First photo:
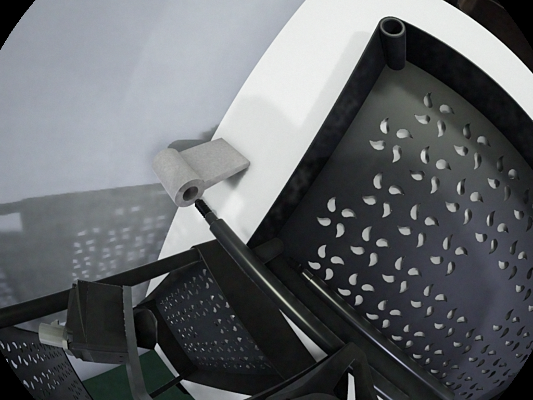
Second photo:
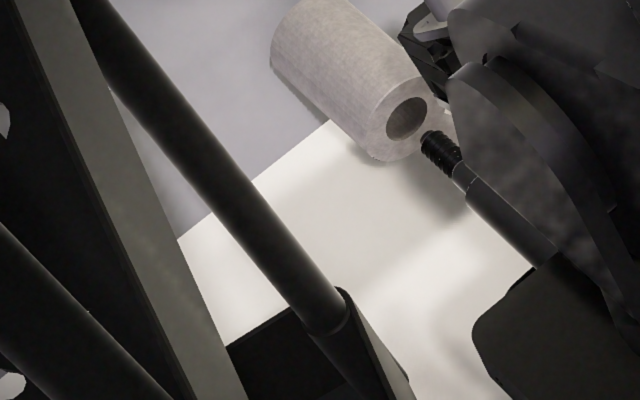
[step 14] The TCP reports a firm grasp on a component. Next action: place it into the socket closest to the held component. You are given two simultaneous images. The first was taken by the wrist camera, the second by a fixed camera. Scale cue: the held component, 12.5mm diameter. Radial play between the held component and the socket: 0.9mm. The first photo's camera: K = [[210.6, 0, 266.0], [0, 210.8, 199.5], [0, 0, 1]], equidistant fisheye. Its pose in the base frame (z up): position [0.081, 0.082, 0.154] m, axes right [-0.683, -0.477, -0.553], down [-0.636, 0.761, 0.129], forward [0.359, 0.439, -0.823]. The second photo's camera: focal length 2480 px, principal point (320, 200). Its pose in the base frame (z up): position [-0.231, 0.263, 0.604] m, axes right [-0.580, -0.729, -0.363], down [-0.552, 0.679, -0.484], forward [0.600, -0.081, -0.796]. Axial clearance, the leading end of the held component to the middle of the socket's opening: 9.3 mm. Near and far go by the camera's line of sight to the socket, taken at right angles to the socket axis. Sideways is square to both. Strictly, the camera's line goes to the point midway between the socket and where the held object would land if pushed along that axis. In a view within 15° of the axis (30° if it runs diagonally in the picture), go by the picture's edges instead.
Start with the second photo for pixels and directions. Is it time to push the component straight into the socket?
Yes. It's lined up and straight, so slide it straight in.
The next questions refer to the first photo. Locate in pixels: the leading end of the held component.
(197, 201)
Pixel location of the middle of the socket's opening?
(190, 193)
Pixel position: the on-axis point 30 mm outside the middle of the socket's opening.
(212, 220)
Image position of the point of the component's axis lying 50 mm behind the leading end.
(238, 250)
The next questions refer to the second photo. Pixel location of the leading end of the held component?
(427, 137)
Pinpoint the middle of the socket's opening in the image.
(406, 119)
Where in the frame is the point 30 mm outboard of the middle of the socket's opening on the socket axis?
(473, 178)
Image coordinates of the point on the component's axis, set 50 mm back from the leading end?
(540, 240)
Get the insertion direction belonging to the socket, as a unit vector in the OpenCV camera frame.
[-0.58, -0.55, 0.60]
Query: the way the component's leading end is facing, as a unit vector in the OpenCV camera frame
[-0.57, -0.56, 0.61]
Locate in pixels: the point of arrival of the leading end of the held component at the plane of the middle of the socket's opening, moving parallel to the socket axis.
(407, 120)
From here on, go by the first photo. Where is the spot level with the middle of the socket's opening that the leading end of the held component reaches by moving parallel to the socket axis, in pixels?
(191, 193)
